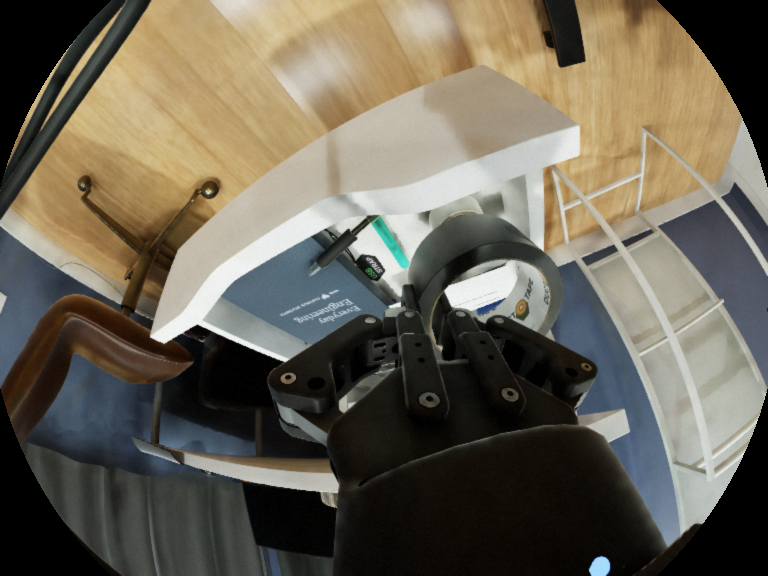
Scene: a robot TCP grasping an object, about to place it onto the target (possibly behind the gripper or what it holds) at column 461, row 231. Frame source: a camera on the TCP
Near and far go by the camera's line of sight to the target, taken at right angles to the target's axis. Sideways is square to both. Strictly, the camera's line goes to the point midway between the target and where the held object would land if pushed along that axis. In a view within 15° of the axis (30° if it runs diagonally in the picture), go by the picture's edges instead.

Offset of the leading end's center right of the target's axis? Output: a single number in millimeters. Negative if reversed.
-4.6
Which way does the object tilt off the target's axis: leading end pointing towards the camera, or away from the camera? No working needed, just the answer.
Away
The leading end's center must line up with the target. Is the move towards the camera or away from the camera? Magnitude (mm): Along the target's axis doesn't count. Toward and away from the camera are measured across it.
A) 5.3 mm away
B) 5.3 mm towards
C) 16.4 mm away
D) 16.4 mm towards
A
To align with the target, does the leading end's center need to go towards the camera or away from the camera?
Away
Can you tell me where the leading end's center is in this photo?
(472, 276)
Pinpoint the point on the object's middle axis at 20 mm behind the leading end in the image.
(480, 290)
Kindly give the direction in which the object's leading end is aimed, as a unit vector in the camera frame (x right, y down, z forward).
[-0.01, -0.54, 0.84]
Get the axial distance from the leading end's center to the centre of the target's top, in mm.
48.4
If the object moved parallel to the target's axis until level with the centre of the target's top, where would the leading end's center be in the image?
(455, 229)
